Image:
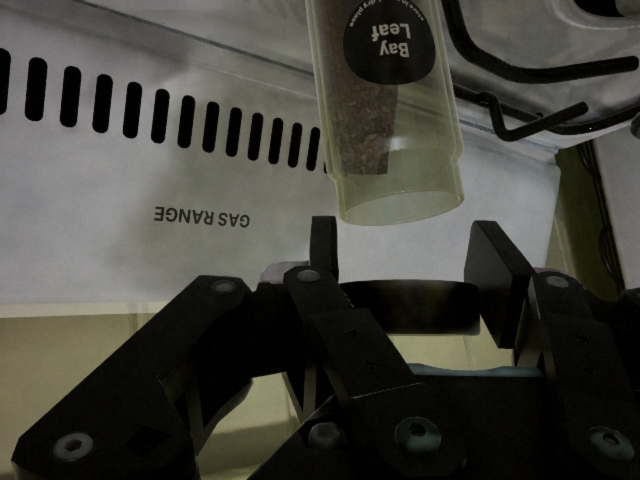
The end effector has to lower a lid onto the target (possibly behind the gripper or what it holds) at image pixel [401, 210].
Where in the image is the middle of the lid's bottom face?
(402, 287)

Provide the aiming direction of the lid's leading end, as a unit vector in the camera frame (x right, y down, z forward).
[0.01, -0.98, 0.18]

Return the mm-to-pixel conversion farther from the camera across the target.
0.8

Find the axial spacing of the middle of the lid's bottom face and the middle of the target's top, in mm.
23 mm

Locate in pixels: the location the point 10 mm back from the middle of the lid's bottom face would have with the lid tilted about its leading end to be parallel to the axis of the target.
(407, 320)

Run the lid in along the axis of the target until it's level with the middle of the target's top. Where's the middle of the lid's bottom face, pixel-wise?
(391, 212)

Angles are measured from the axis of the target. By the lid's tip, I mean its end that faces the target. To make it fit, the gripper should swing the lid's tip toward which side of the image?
Left

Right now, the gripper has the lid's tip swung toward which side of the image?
Right

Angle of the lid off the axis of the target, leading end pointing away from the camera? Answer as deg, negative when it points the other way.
0

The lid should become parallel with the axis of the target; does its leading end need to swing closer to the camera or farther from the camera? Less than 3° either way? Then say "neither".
neither

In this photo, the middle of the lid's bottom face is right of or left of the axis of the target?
Left

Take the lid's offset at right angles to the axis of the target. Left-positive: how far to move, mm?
-3 mm
